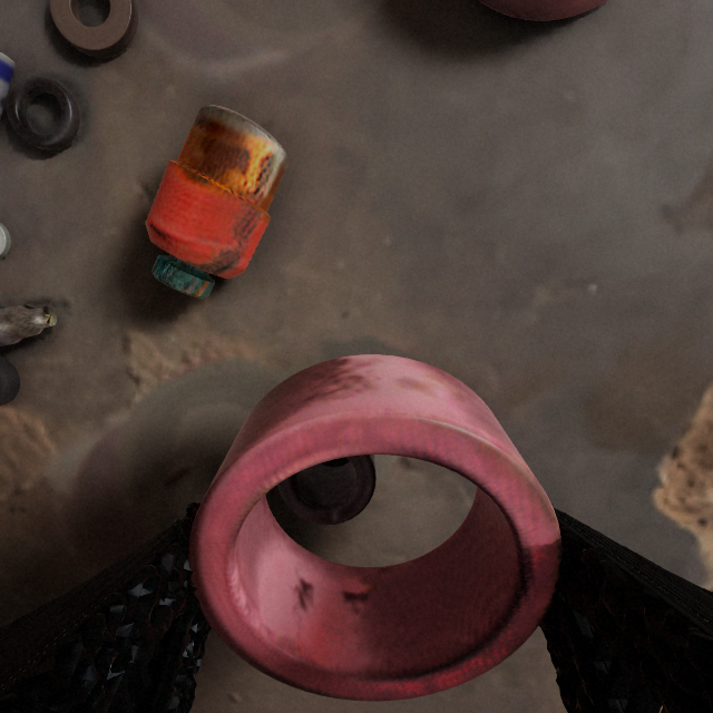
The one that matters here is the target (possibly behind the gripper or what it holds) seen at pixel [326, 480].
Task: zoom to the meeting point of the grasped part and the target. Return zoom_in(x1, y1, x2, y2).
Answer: zoom_in(120, 290, 530, 700)
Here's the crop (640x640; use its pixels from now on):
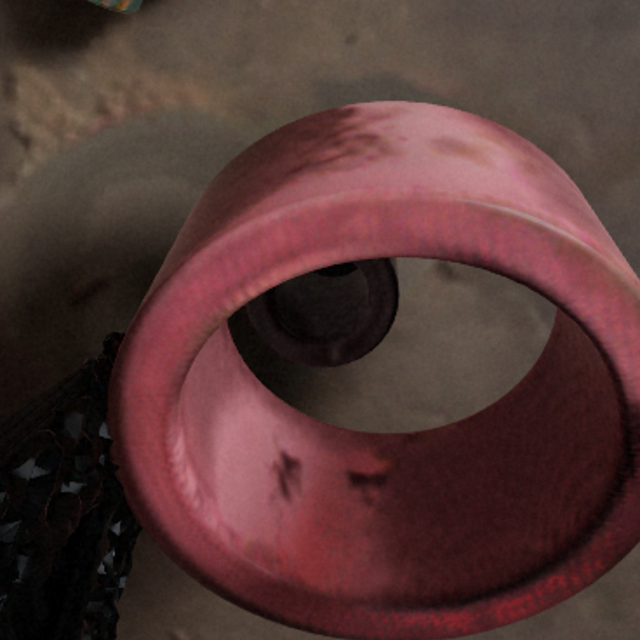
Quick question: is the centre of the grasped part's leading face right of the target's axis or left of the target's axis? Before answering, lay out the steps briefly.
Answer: Leading end at (390, 302), target at (321, 297)
Gap along the axis ≈ 9.4 mm
Pushed straight on, it lands at (389, 278)
Its miss has a component of 66.2 px right
Scale that way ≈ 5.64 px/mm
Offset = 66.2 / 5.64 = 11.7 mm
Answer: right
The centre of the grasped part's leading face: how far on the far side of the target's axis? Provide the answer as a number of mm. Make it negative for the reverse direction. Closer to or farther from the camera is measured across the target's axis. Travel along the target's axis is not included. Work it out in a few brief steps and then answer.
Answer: Leading end at (390, 302), target at (321, 297)
Gap along the axis ≈ 9.4 mm
Pushed straight on, it lands at (389, 278)
Its miss has a component of 23.9 px closer to the camera
Scale that way ≈ 5.35 px/mm
Offset = 23.9 / 5.35 = 4.5 mm
Answer: -4.5
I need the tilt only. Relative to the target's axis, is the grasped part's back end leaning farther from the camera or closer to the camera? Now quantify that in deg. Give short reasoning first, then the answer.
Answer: Leading end at (390, 302)
20 mm back along its center line: (394, 396)
If it were straight, that would be at (393, 370)
The difference has a component of 27.2 px farther from the camera
At about 7.02 px/mm, that's 27.2 / 7.02 = 3.9 mm
Its back end leans asin(3.9 / 20) = 11° that way, so its leading end points closer to the camera
Answer: 11° farther
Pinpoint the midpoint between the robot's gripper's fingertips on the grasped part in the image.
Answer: (393, 366)
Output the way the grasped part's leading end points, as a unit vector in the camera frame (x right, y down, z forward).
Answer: [0.00, -0.33, 0.94]
